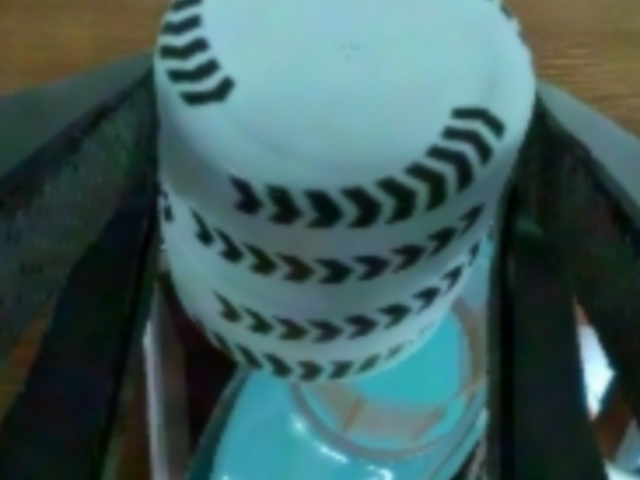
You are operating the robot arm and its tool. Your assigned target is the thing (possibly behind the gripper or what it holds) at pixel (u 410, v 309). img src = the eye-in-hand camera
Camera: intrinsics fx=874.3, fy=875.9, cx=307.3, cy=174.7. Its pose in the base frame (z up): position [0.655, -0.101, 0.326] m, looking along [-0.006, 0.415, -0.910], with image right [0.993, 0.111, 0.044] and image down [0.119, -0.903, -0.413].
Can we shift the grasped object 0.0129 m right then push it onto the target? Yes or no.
No. Tilt the grasped object's top 9° closer to the camera, pivoting on its leading end. Then make that move, and slide it straight on.
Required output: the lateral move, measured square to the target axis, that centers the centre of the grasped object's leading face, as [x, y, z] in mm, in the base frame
[12.6, -2.7, 0.0]
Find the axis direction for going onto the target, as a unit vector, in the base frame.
[0.00, 0.00, -1.00]
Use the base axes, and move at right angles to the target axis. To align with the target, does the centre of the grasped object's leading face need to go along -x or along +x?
+x
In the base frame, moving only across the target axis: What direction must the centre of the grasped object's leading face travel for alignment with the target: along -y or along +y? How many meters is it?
-y, 0.0027 m
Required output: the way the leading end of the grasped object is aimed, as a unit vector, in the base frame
[-0.01, -0.15, -0.99]
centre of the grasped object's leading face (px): (314, 247)
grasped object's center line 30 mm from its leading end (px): (343, 76)
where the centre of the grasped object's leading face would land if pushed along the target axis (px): (310, 276)
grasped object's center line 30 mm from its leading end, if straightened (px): (333, 122)
